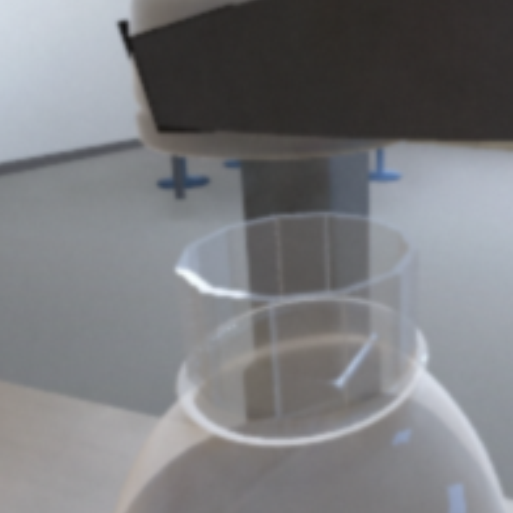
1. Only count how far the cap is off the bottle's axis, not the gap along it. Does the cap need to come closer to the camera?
Yes.
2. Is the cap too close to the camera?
No.
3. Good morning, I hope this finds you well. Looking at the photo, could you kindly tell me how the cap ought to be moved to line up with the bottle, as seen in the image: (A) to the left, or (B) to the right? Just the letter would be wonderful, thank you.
B
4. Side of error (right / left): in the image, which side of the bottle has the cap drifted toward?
Left
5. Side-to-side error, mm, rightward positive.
-1.7 mm
